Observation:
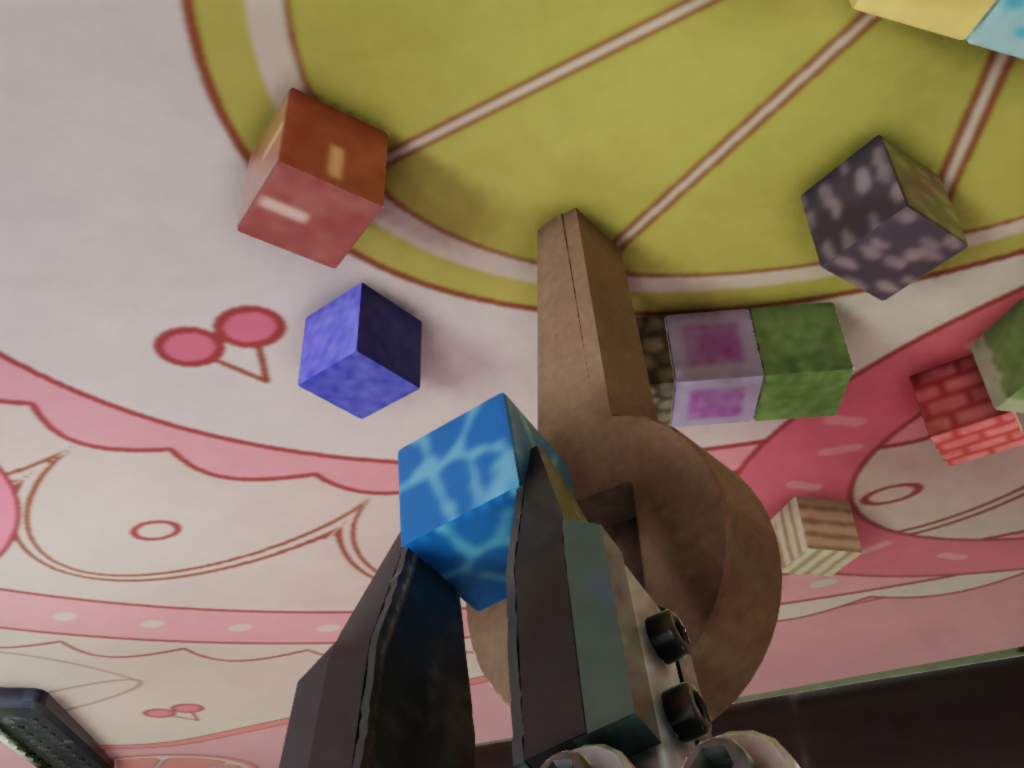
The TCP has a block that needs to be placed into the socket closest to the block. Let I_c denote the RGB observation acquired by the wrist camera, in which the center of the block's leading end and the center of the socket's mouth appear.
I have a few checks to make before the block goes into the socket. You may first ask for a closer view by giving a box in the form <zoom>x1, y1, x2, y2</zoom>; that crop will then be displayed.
<zoom>350, 378, 740, 768</zoom>
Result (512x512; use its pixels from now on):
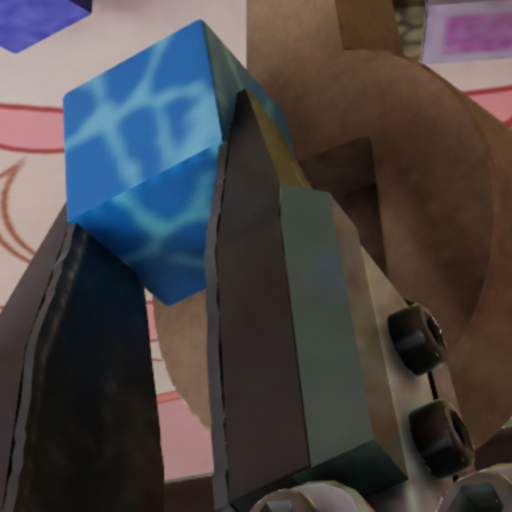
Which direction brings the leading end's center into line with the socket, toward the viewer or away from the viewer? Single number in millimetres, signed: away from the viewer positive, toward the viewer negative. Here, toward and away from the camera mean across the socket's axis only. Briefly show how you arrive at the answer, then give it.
Leading end at [229, 208], socket at [306, 238]
Gap along the axis ≈ 11.3 mm
Pushed straight in, it lands at [285, 236]
Its miss has a component of 20.2 px away from the viewer
Scale that way ≈ 6.14 px/mm
Offset = 20.2 / 6.14 = 3.3 mm
Final answer: -3.3
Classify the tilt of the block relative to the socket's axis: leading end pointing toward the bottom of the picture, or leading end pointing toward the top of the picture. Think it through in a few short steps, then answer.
Leading end at [229, 208]
20 mm back along its center line: [135, 114]
If it were straight, that would be at [114, 150]
The difference has a component of 41.7 px toward the top of the picture
At about 9.22 px/mm, that's 41.7 / 9.22 = 4.5 mm
Its tail end leans asin(4.5 / 20) = 13° that way, so its leading end points toward the bottom of the picture
Final answer: down
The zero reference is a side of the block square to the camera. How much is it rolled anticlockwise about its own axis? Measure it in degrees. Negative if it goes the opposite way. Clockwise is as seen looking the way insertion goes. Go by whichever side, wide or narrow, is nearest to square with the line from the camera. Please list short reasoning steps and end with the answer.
Across its leading end, its midline runs from [159, 243] to [301, 171]
Square to the camera, that would run from [170, 269] to [287, 148]
So it's rolled about 26° clockwise
Final answer: -26
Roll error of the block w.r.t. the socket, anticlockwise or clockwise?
anticlockwise
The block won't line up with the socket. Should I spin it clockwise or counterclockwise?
Spin it 13° clockwise.
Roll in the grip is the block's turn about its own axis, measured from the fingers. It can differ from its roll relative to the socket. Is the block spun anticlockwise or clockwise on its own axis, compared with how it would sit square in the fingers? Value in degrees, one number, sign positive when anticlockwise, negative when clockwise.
-1
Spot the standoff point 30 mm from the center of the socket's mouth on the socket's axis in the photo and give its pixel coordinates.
[144, 156]
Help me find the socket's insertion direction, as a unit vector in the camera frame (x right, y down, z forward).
[0.63, 0.42, 0.65]
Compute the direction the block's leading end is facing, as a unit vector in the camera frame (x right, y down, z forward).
[0.53, 0.61, 0.59]
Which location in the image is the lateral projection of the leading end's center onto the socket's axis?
[250, 210]
